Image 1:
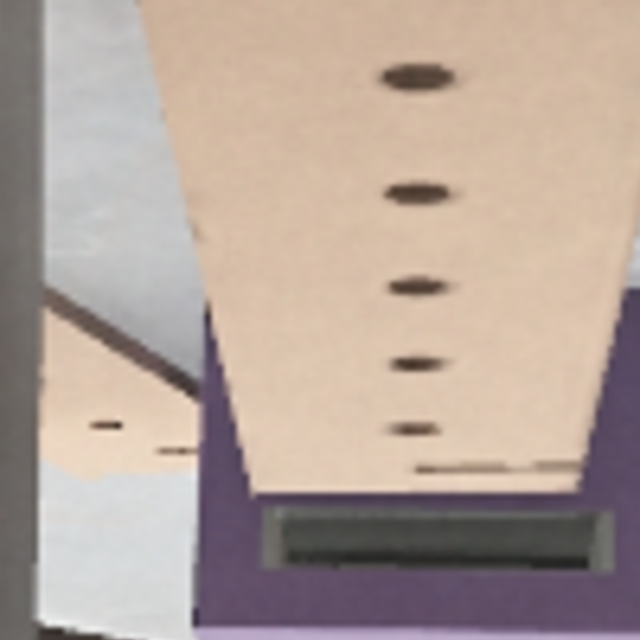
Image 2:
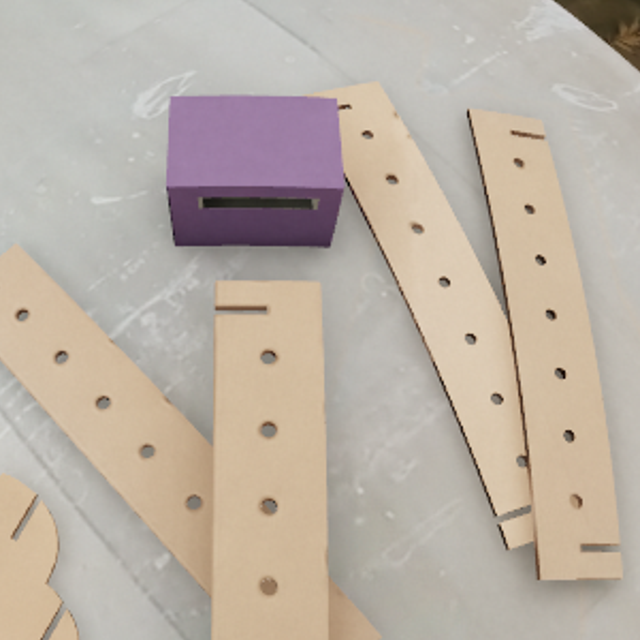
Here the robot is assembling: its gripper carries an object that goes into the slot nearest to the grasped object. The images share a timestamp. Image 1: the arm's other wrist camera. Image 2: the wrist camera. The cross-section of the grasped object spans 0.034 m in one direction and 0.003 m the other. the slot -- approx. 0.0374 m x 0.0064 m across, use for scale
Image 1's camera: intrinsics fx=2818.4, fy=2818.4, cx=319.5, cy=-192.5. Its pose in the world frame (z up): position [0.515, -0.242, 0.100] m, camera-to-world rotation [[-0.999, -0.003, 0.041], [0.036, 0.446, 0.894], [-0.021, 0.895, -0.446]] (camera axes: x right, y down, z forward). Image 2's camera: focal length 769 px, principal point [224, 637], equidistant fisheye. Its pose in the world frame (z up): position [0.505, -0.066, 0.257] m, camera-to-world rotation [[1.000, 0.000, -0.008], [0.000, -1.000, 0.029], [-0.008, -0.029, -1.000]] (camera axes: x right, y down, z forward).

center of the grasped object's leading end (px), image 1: [414, 477]
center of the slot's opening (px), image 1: [437, 539]
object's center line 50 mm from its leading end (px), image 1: [414, 351]
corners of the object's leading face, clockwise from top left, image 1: [252, 465], [575, 461], [577, 490], [252, 493]
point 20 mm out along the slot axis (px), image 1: [437, 500]
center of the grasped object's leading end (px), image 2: [267, 283]
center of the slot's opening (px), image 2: [258, 202]
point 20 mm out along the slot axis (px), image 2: [259, 251]
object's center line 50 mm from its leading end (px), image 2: [269, 427]
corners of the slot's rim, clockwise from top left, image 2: [202, 197], [314, 199], [312, 209], [203, 207]
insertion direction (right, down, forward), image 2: [0.00, -1.00, 0.03]
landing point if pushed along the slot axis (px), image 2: [265, 202]
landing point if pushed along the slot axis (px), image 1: [416, 543]
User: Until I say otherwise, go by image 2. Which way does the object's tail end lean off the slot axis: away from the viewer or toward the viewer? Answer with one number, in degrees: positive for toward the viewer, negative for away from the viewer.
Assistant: 1
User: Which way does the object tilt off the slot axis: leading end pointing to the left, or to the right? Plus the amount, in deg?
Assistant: 0 degrees
